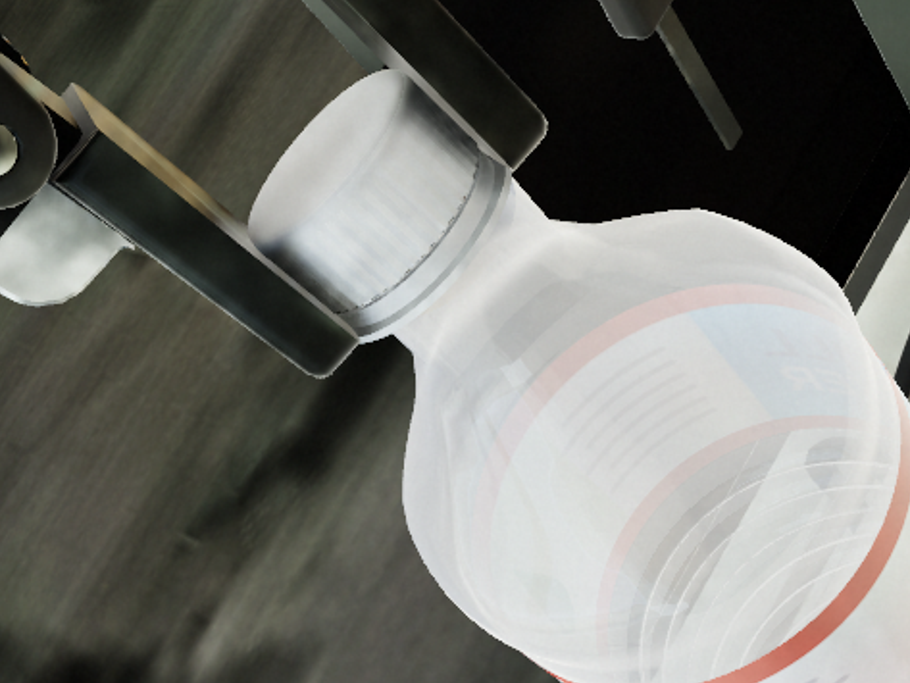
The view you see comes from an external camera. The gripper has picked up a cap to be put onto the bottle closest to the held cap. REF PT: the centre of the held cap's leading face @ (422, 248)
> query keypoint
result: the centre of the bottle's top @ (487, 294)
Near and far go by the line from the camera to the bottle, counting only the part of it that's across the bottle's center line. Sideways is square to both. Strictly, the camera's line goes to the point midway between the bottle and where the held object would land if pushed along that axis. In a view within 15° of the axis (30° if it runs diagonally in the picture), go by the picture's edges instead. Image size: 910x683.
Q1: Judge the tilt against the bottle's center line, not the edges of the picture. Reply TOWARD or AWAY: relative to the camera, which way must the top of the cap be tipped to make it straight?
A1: TOWARD

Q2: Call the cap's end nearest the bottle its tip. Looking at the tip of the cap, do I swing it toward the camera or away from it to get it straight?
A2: Away

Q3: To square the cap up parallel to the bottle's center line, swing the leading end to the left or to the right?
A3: left

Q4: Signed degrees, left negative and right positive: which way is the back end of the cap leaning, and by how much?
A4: -3.0°

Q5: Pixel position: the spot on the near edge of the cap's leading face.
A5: (456, 286)

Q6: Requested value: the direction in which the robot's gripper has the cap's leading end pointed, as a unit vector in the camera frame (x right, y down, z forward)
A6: [0.72, 0.55, 0.42]

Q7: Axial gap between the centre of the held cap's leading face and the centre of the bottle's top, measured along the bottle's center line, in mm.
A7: 12 mm

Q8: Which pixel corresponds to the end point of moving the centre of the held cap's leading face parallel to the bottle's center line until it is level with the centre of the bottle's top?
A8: (479, 305)
